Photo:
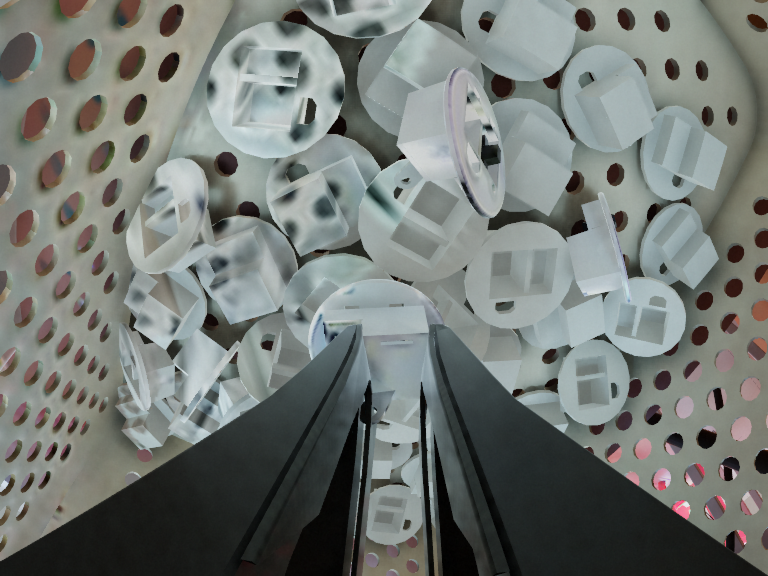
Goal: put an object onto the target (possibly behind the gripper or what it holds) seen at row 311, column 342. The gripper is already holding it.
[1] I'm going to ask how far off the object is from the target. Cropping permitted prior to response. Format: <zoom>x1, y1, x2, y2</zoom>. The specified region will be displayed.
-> <zoom>210, 120, 520, 430</zoom>
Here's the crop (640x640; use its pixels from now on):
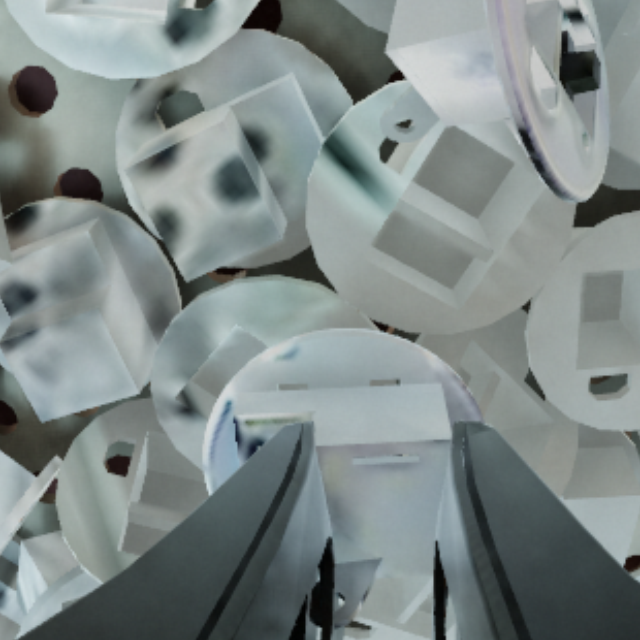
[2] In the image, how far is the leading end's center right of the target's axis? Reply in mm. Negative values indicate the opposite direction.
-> 9.5
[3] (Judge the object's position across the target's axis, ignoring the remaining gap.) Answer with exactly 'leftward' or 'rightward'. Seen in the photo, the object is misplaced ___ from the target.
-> rightward
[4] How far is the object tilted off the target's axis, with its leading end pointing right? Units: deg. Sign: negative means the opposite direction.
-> 1
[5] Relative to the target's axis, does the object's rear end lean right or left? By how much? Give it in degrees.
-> left, 1 degree
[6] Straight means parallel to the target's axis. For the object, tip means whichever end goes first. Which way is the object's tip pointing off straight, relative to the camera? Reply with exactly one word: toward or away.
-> away
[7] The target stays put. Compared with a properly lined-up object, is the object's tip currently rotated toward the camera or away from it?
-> The tip is rotated 8° away from the camera.
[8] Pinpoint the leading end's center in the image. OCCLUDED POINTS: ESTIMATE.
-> (346, 457)
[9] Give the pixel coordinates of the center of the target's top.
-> (272, 394)
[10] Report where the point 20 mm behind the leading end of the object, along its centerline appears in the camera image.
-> (348, 555)
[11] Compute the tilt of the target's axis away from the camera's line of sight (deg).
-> 32 degrees
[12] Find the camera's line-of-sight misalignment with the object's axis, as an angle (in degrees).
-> 29 degrees
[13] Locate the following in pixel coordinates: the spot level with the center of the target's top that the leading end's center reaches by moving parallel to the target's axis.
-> (343, 394)
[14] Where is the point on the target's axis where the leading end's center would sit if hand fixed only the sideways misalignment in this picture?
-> (266, 457)
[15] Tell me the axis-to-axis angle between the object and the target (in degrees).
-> 8 degrees
